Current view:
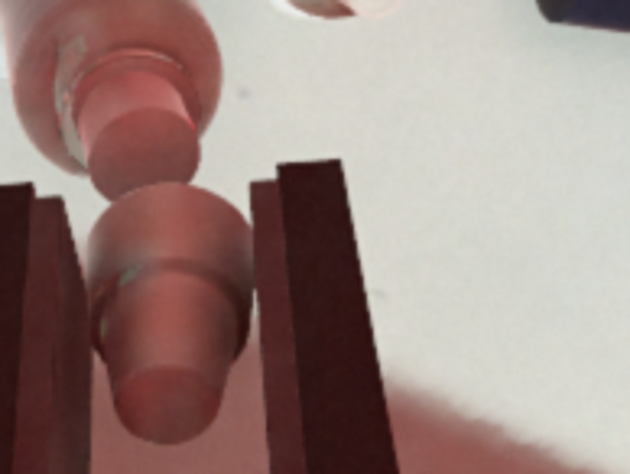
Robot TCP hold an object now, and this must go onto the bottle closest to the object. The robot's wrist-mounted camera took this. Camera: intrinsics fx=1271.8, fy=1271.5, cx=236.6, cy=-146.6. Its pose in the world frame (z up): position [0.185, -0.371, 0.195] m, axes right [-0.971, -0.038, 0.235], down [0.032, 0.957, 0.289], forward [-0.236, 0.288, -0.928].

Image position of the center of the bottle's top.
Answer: [145, 159]
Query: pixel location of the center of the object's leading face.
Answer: [171, 254]
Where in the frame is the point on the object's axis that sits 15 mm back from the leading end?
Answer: [169, 343]
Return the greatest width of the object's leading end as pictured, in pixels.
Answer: 173 px
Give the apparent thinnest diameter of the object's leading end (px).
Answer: 146 px
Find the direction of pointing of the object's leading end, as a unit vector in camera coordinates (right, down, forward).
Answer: [-0.03, -0.31, 0.95]
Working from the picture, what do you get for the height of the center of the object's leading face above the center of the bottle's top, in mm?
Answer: 16.3 mm
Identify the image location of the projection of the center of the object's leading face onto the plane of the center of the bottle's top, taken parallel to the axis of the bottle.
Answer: [147, 179]
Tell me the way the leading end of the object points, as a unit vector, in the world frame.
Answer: [-0.21, -0.03, -0.98]
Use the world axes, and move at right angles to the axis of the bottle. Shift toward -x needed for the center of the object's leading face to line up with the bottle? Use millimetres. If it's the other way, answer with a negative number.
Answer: -0.4
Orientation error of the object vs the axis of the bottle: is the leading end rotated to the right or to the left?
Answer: Right
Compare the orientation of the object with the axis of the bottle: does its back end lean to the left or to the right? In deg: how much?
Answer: Left, 12°
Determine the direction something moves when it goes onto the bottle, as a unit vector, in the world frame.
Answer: [0.00, 0.00, -1.00]
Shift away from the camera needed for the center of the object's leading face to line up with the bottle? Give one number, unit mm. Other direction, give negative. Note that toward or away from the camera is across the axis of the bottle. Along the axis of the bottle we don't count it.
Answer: -2.9
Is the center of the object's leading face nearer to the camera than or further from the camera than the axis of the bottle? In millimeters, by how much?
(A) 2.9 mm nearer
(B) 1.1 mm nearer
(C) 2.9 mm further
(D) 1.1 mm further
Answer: C
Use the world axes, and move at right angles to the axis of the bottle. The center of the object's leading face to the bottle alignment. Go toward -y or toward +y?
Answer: -y
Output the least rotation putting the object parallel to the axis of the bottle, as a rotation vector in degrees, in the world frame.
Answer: [1, -12, 0]
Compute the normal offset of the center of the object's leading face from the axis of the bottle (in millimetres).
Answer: 2.9 mm
